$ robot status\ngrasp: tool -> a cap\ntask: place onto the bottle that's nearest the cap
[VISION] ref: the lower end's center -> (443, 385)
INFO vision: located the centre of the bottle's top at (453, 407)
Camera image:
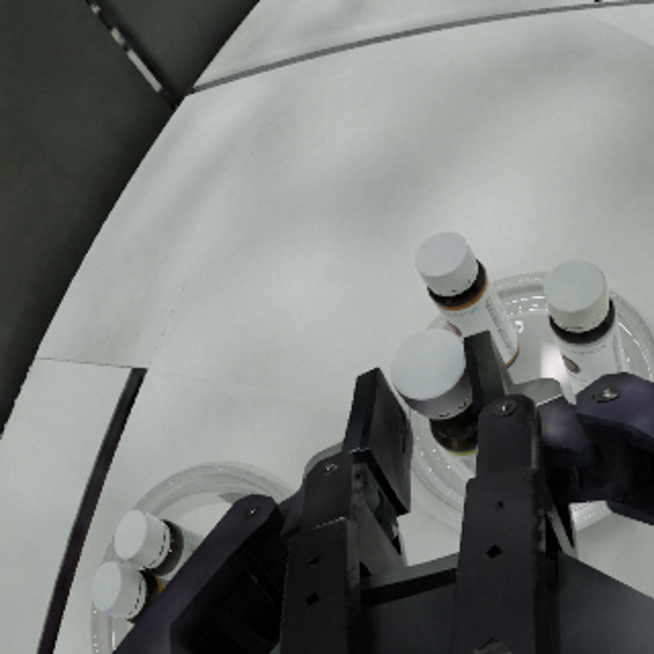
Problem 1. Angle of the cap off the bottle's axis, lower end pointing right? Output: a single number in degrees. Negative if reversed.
-1.8

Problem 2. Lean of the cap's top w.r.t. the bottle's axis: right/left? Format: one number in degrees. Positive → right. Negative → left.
1.8

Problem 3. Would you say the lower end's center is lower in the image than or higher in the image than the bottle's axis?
Lower
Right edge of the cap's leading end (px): (479, 380)
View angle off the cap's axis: 32.3°
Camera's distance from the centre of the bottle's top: 19.5 cm
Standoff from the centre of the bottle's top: 0.0288 m
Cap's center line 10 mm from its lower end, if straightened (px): (430, 369)
